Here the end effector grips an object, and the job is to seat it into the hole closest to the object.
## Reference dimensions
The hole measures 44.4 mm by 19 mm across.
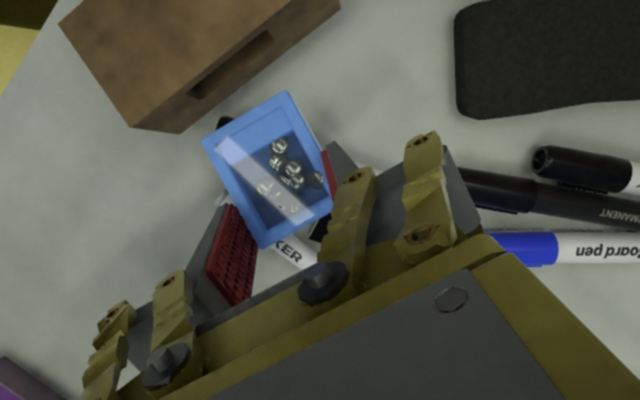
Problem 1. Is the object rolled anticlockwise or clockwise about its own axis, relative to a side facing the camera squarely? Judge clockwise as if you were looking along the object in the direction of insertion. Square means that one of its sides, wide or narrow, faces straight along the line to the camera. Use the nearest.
Anticlockwise
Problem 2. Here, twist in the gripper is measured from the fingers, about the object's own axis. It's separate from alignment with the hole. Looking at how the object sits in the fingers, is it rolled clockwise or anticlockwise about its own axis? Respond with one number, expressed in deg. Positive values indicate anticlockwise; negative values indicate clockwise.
-1.1
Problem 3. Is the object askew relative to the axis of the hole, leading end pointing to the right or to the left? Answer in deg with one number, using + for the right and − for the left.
6.1
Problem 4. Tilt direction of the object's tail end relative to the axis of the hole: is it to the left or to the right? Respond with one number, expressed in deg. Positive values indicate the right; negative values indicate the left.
-6.1
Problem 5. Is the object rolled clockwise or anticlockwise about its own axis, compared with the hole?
Clockwise
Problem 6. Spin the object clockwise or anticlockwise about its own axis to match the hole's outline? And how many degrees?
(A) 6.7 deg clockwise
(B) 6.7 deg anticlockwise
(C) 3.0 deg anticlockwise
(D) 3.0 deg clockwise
C
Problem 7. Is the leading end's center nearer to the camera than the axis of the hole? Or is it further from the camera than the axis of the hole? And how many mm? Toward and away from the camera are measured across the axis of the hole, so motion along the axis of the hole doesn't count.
Nearer, 1 mm
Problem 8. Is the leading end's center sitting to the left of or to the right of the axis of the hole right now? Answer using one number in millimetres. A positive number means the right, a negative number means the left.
-7
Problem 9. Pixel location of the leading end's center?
(246, 117)
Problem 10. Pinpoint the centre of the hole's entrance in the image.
(231, 67)
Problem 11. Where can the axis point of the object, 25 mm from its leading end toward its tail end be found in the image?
(274, 167)
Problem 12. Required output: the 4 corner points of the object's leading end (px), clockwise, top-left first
(198, 139), (285, 87), (292, 96), (212, 143)
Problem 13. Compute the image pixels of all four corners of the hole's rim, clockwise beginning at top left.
(183, 94), (265, 28), (276, 41), (201, 100)
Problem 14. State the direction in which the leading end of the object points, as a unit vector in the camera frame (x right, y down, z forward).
[-0.48, -0.88, 0.02]
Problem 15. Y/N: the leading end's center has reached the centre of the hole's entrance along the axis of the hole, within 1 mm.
No
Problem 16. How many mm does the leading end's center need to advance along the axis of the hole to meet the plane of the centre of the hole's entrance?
22 mm
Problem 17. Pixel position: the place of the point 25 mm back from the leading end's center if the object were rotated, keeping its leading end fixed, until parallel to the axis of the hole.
(279, 163)
